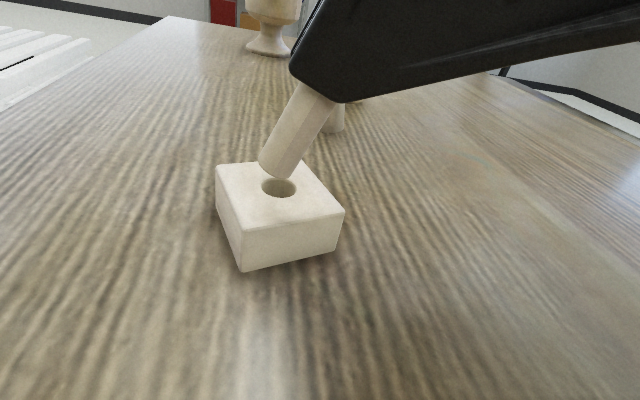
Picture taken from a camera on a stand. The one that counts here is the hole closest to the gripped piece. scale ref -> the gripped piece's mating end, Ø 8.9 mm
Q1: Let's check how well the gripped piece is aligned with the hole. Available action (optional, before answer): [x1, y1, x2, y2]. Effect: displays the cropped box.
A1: [160, 10, 400, 250]
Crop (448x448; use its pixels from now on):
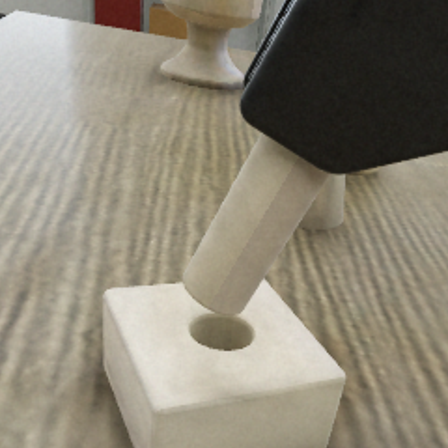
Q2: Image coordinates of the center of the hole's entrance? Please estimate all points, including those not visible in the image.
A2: (222, 329)
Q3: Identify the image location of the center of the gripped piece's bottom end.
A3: (212, 294)
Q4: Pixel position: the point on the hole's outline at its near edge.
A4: (220, 348)
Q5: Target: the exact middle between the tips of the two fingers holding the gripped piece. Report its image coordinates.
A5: (290, 131)
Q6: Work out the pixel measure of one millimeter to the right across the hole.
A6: 6.7
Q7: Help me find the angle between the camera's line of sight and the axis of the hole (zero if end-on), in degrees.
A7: 57°
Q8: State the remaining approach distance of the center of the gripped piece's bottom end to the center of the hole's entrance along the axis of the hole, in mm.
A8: 11.1 mm
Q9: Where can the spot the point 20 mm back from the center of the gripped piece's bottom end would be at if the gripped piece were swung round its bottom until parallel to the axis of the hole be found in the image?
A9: (230, 136)
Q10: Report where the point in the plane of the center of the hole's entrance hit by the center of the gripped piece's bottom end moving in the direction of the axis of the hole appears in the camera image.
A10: (204, 363)
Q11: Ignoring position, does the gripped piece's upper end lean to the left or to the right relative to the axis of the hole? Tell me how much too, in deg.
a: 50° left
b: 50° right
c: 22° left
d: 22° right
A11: d
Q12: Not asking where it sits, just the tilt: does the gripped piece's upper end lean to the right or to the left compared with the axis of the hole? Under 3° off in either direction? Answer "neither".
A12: right
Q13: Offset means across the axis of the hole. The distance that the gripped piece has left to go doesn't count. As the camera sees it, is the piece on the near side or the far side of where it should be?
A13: the near side
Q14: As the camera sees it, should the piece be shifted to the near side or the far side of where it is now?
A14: the far side
